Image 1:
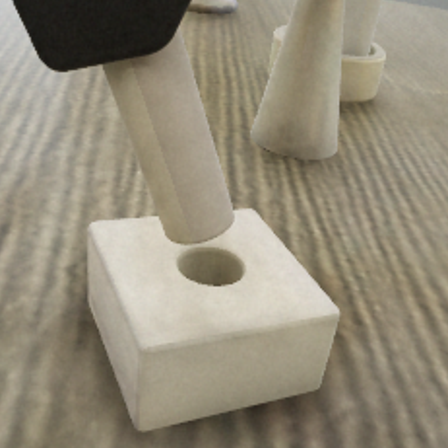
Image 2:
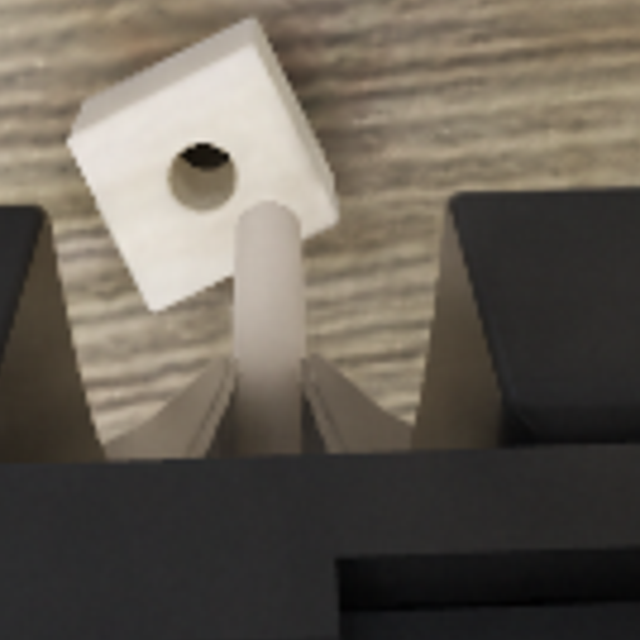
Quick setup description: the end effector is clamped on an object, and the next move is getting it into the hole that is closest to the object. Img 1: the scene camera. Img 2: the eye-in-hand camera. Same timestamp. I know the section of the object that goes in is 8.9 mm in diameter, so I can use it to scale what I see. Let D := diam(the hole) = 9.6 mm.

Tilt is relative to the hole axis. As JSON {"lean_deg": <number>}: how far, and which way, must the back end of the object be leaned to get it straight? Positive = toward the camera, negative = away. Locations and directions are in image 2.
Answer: {"lean_deg": 22}
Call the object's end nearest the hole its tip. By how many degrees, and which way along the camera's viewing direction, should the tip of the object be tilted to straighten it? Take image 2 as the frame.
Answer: 22° away from the camera
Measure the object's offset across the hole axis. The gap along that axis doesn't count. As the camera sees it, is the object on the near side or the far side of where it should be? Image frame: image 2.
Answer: the far side
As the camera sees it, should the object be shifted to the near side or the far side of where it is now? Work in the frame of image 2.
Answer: the near side
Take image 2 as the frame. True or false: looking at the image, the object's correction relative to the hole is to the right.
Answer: False
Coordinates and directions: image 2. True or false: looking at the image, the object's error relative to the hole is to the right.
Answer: True
